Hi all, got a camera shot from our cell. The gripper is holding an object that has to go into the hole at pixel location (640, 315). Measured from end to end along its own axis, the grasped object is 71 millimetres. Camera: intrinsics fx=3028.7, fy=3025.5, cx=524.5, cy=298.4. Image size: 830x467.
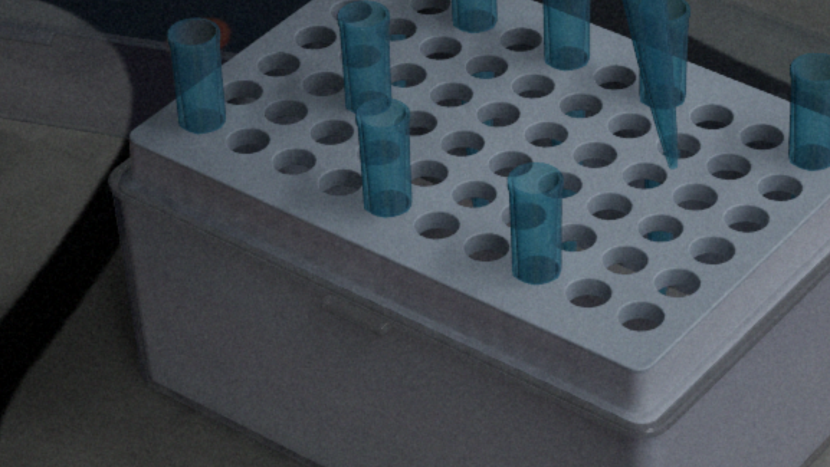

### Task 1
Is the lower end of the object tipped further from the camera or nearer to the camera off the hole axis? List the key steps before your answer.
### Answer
If it were straight, the object would be seen about 53° from end-on
It's seen about 41° from end-on
Its rear end leans 53 - 41 = 12° nearer to the camera, so its lower end points further from the camera
Answer: Further

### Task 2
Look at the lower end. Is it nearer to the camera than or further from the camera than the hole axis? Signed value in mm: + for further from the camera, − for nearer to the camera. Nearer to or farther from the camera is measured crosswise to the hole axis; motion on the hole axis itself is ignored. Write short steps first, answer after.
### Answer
Lower end at (673,165), hole at (640,315)
Gap along the axis ≈ 31.0 mm
Pushed straight in, it lands at (670,317)
Its miss has a component of 1.1 px nearer to the camera
Scale that way ≈ 3.91 px/mm
Offset = 1.1 / 3.91 = 0.3 mm
Answer: -0.3

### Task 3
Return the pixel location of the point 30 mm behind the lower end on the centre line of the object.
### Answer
(650,35)

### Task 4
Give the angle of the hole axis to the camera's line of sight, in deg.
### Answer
50 deg

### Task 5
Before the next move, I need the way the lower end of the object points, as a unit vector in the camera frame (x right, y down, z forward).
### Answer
[0.15, 0.62, 0.77]

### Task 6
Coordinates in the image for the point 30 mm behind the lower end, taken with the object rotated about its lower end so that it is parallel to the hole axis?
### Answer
(676,7)
